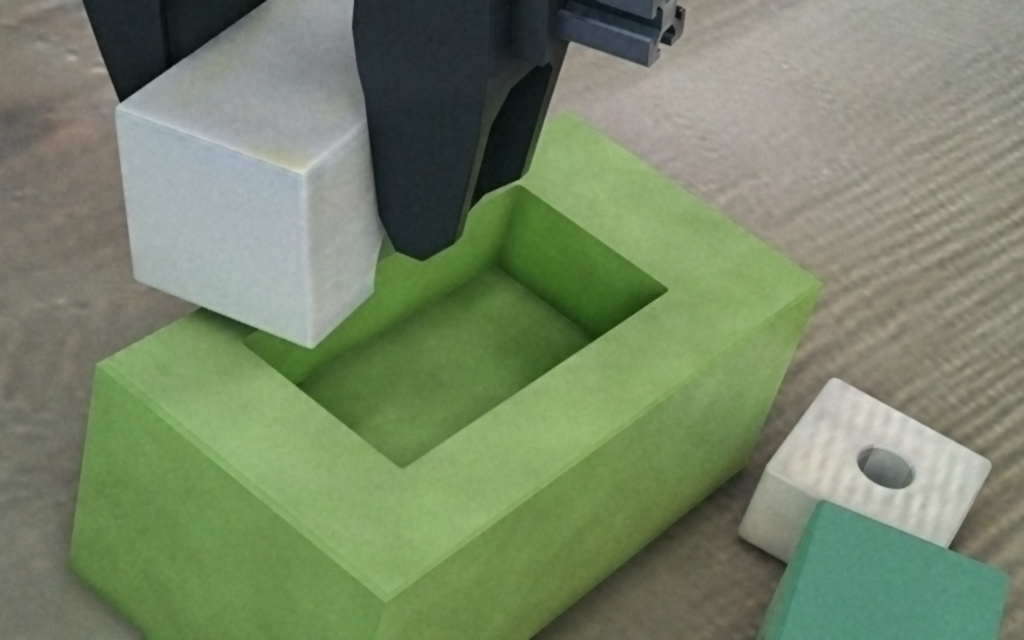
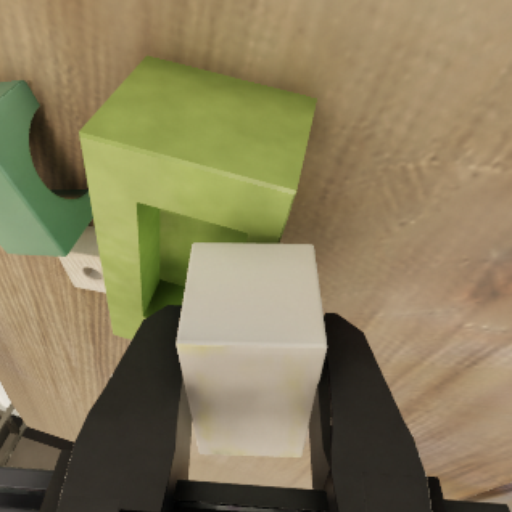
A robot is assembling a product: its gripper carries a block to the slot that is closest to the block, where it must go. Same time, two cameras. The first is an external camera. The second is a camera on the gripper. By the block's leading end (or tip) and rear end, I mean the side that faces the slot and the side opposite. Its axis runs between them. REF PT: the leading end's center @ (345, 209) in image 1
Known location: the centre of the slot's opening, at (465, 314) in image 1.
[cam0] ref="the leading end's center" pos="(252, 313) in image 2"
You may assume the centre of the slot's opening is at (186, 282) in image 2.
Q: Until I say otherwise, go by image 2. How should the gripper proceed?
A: Swing the block's rear end 11.0 deg left and 5.6 deg farther from the camera, pivoting on its leading end. Twist it 9.2 deg clockwise, as seen from its rear end. Shift the block 22 mm left and 5 mm farther from the camera. Then slide it straight in.
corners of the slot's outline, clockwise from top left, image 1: (238, 340), (518, 183), (670, 289), (401, 469)
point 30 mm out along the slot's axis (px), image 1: (511, 152)
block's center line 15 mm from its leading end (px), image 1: (342, 122)
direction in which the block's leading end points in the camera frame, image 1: [-0.02, 0.80, 0.61]
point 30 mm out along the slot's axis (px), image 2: (149, 372)
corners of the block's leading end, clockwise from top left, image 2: (192, 240), (313, 242), (295, 365), (207, 363)
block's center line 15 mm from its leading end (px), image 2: (251, 360)
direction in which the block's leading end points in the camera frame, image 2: [0.03, -0.66, 0.75]
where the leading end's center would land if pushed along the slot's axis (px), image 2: (256, 295)
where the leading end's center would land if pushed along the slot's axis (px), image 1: (338, 241)
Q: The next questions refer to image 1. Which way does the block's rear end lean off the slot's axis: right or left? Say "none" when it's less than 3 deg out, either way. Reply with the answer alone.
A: left
